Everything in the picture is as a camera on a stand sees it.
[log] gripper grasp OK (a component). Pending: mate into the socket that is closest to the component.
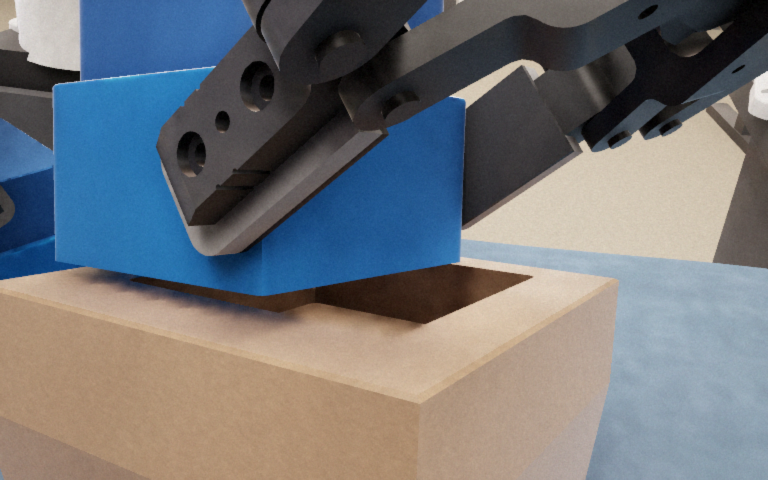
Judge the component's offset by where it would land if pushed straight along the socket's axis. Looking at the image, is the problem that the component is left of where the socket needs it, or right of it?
It's left of it.
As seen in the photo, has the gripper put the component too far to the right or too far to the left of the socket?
It has put it too far to the left.
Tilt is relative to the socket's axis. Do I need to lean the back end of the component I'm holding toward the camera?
Yes.
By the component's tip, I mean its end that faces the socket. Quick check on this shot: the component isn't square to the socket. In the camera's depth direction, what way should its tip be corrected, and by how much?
Away from the camera, 3°
